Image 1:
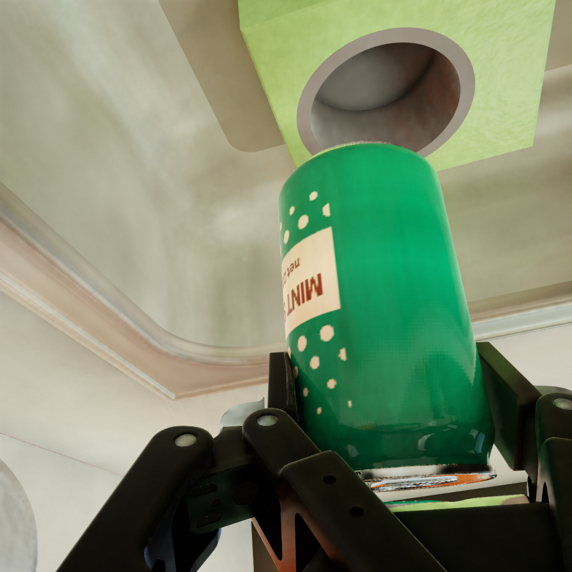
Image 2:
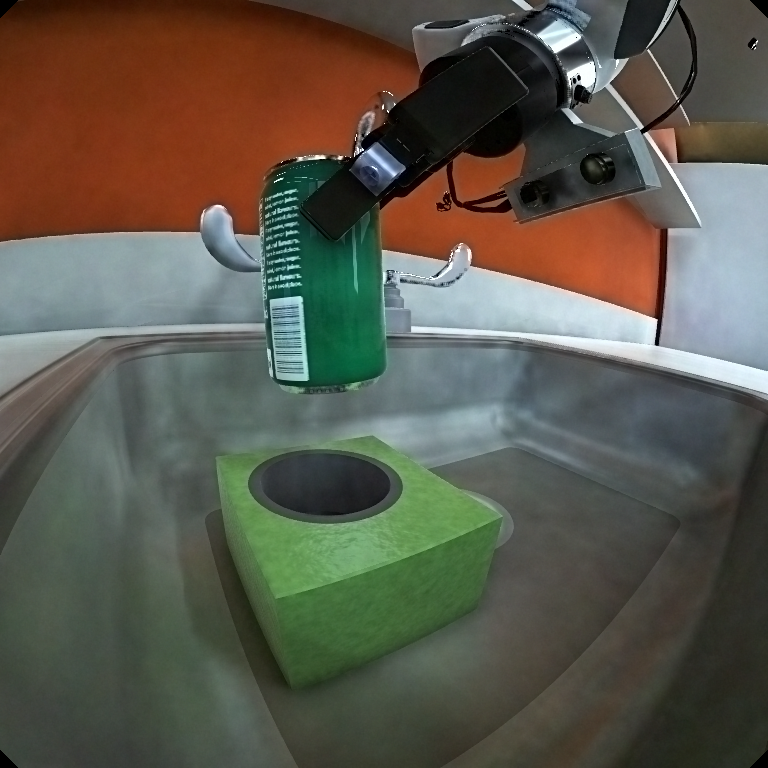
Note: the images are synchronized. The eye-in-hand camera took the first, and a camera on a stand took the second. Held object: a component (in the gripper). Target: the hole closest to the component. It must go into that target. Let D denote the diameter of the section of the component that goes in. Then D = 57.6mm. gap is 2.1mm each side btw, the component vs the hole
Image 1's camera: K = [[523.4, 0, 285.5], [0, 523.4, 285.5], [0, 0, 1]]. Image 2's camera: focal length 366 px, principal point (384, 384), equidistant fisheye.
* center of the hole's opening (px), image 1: (384, 111)
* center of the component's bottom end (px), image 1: (355, 184)
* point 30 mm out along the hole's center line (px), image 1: (399, 163)
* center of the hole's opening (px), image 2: (325, 479)
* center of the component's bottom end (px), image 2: (329, 382)
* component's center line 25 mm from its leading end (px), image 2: (325, 331)
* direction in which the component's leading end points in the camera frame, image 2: [0.05, 0.97, 0.22]
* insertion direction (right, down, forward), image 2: [-0.07, 0.97, 0.22]
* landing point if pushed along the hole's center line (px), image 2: (327, 461)
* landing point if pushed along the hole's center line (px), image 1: (338, 106)
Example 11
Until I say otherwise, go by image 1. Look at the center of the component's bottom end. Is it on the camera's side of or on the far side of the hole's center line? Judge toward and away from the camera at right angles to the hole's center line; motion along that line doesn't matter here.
camera's side
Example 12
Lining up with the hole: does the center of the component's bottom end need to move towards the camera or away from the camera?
away
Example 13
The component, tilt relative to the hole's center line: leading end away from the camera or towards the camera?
towards
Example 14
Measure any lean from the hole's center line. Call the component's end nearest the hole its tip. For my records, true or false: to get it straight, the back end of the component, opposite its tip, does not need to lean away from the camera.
True
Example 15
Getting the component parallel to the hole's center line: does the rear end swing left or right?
right
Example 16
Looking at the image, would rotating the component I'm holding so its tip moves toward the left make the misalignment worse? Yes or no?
No
